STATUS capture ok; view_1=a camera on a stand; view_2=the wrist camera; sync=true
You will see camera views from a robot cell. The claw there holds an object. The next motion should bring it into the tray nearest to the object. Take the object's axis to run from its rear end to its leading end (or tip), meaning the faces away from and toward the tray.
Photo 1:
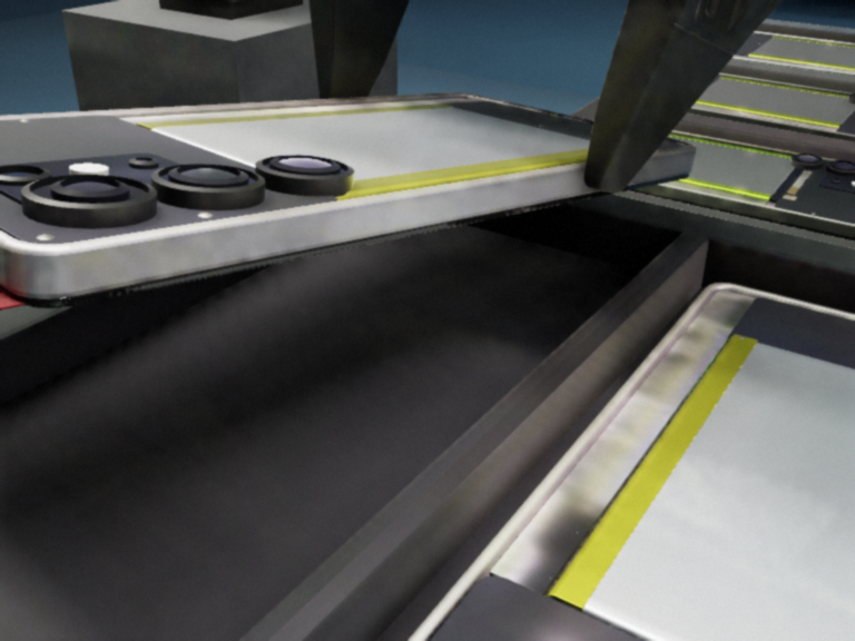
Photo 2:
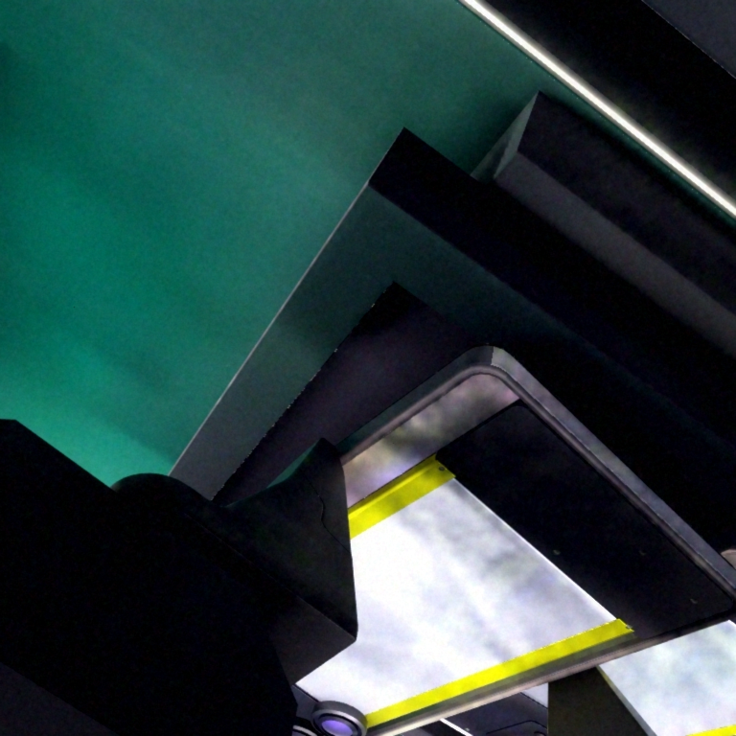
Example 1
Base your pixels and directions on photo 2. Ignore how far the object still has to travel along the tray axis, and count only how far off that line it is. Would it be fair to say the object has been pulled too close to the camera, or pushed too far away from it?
pulled
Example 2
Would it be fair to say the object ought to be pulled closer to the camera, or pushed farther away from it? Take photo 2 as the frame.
pushed
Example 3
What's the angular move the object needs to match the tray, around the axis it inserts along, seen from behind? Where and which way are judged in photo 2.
10 degrees counterclockwise
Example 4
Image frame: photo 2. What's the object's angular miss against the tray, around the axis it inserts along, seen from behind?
10 degrees clockwise
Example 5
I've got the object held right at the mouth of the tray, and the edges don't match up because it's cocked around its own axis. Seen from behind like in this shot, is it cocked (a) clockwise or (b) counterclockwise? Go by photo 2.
a
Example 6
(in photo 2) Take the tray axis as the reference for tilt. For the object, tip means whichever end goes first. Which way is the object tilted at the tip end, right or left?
Left
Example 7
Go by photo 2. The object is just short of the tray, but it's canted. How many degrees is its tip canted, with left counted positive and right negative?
+3°
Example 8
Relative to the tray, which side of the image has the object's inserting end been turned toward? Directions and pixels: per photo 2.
Left
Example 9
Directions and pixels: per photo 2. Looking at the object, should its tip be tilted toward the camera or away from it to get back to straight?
toward
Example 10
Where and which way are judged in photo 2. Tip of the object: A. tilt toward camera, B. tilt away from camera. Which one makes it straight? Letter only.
A
